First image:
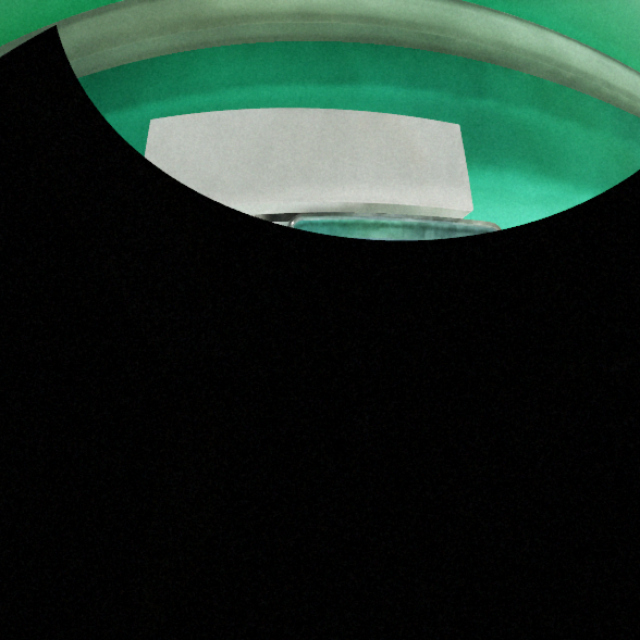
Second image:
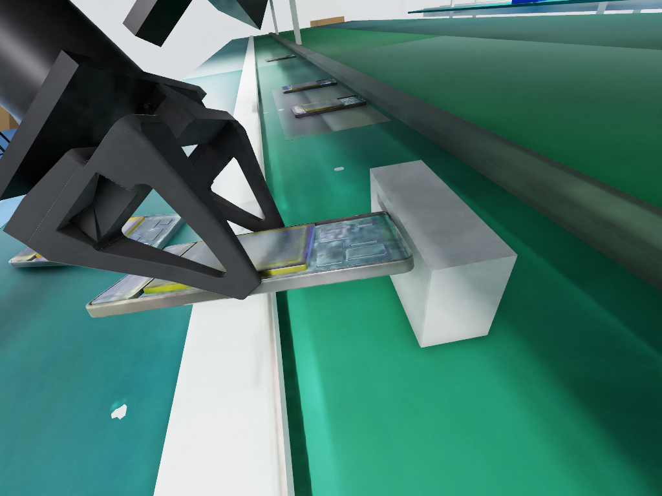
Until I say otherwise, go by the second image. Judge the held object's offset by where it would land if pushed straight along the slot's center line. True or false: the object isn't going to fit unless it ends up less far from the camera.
False
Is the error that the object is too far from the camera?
No
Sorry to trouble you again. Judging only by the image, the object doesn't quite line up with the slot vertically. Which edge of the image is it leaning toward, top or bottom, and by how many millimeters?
Bottom, 7 mm
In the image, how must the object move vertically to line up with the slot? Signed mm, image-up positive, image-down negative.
+7 mm
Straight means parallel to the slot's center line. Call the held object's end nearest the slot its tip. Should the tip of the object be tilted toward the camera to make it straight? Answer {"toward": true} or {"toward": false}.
{"toward": false}
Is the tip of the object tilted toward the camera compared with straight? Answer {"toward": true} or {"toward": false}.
{"toward": true}
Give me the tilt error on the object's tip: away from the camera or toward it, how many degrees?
Toward the camera, 6°
